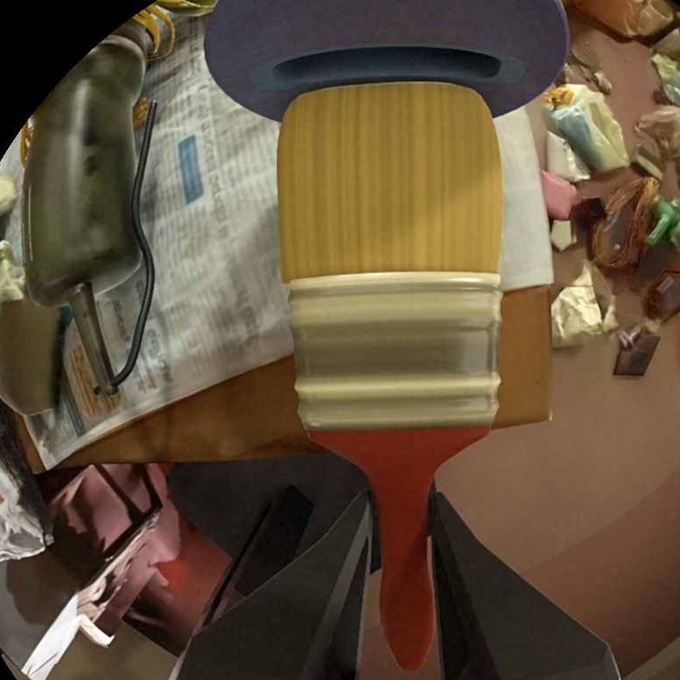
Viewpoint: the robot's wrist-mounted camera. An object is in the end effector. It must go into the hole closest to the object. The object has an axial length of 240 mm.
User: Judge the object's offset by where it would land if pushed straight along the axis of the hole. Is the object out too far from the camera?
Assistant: Yes
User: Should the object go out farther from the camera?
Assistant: No
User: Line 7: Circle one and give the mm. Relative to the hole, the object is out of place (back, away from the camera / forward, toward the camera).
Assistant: Back, away from the camera, 8.9 mm
